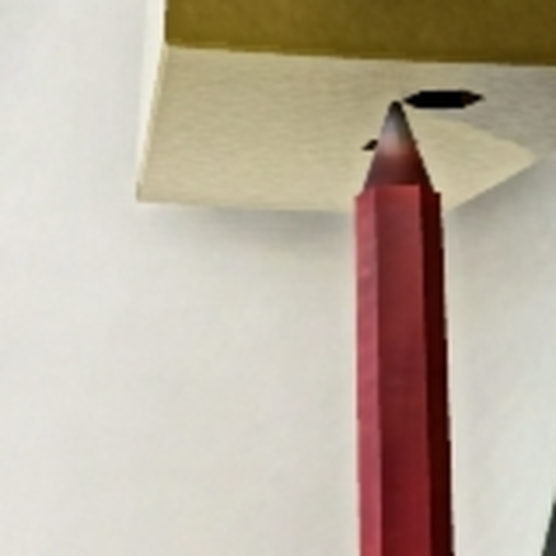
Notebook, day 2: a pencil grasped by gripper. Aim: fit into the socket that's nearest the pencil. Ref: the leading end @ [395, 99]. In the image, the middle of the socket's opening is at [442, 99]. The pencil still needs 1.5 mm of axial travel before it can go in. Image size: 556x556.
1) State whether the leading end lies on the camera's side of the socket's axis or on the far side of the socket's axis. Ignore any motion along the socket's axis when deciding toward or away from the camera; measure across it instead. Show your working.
Leading end at [395, 99], socket at [442, 99]
Gap along the axis ≈ 1.5 mm
Pushed straight in, it lands at [394, 85]
Its miss has a component of 15.7 px towards the camera
Scale that way ≈ 2.48 px/mm
Offset = 15.7 / 2.48 = 6.3 mm
So: Camera's side
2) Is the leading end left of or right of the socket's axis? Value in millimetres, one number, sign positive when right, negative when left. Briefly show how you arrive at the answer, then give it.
Leading end at [395, 99], socket at [442, 99]
Gap along the axis ≈ 1.5 mm
Pushed straight in, it lands at [394, 85]
Its miss has a component of 47.1 px left
Scale that way ≈ 9.69 px/mm
Offset = 47.1 / 9.69 = 4.9 mm
So: -4.9
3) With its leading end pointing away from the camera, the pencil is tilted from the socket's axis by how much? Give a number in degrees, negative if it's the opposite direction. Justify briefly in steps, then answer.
If it were straight, the pencil would be seen about 75° from end-on
It's seen about 70° from end-on
Its tail end leans 75 - 70 = 5° towards the camera, so its leading end points away from the camera
So: 5
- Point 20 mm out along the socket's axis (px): [449, 286]
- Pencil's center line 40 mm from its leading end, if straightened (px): [404, 500]
